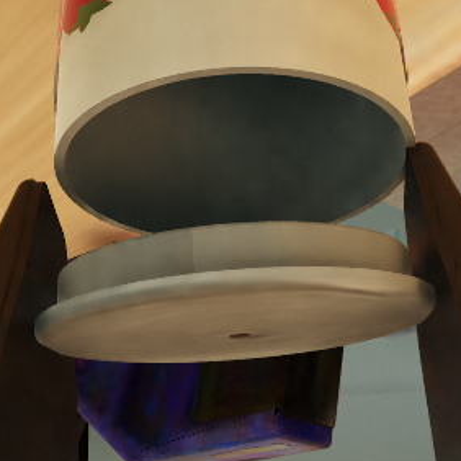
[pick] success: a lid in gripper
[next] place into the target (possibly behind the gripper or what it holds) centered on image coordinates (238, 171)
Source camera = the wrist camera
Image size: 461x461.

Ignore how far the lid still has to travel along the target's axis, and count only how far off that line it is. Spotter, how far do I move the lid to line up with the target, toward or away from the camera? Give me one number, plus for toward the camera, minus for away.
+2 mm
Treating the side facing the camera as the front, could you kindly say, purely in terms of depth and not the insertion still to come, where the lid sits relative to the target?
Behind it
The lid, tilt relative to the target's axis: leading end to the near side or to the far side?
Near side
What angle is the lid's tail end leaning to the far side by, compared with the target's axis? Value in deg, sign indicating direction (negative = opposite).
8
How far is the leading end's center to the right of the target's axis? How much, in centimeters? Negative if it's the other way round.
-0.1
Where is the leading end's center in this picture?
[236, 272]
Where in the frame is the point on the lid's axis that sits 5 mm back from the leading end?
[238, 313]
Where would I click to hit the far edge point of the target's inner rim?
[241, 240]
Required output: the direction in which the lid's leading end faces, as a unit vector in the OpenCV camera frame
[-0.09, -0.94, 0.33]
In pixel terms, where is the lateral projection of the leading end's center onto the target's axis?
[243, 264]
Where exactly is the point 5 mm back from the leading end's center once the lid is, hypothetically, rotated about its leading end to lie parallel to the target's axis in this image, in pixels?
[238, 312]
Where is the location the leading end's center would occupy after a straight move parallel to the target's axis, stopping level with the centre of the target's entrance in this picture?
[231, 179]
